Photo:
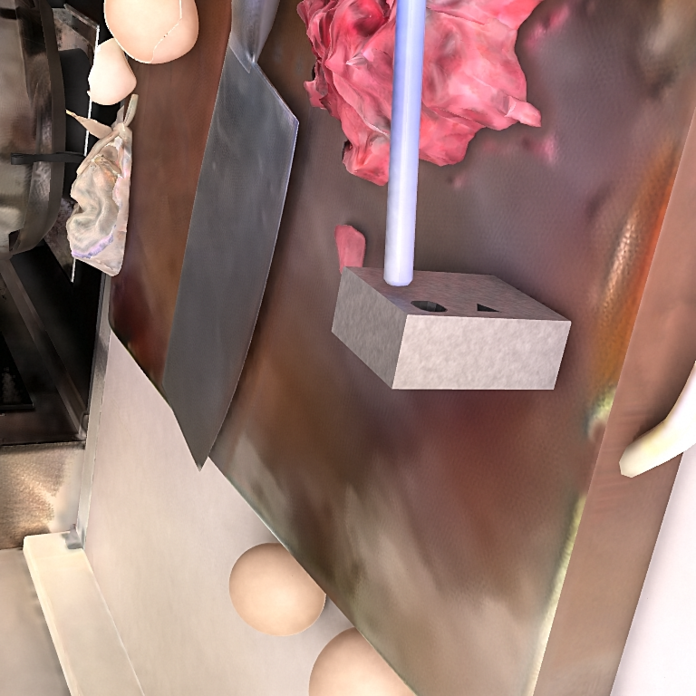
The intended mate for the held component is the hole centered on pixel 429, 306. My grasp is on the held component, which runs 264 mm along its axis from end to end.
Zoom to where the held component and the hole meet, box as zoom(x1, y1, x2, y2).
zoom(330, 160, 500, 330)
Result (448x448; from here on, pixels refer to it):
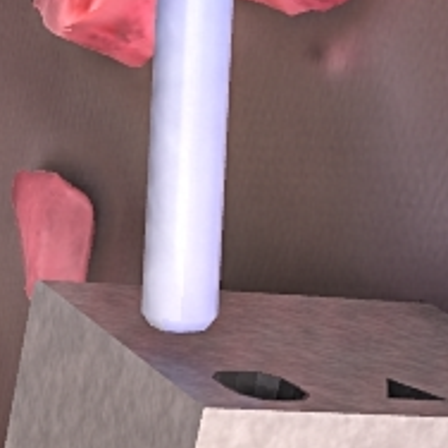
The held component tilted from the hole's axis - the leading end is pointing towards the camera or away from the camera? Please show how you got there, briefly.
If it were straight, the held component would be seen about 75° from end-on
It's seen about 79° from end-on
Its rear end leans 79 - 75 = 4° away from the camera, so its leading end points towards the camera
So: towards
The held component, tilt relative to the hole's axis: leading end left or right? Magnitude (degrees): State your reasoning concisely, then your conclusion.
Leading end at (179, 326)
20 mm back along its center line: (188, 124)
If it were straight, that would be at (218, 130)
The difference has a component of 30.4 px left
At about 10.25 px/mm, that's 30.4 / 10.25 = 3.0 mm
Its rear end leans asin(3.0 / 20) = 9° that way, so its leading end points right
So: right, 9°
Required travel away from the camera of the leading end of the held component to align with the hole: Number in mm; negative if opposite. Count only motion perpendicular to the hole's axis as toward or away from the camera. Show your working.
Leading end at (179, 326), hole at (260, 385)
Gap along the axis ≈ 3.0 mm
Pushed straight in, it lands at (173, 355)
Its miss has a component of 12.4 px away from the camera
Scale that way ≈ 2.72 px/mm
Offset = 12.4 / 2.72 = 4.6 mm
So: -4.6
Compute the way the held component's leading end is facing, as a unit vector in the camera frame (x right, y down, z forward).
[-0.03, 0.97, 0.26]
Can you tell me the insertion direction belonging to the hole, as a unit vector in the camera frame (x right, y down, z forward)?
[-0.17, 0.93, 0.33]
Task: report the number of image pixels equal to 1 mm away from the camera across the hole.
2.8
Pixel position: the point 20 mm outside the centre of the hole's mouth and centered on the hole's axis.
(302, 188)
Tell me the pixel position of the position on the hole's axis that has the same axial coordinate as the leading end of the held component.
(267, 356)
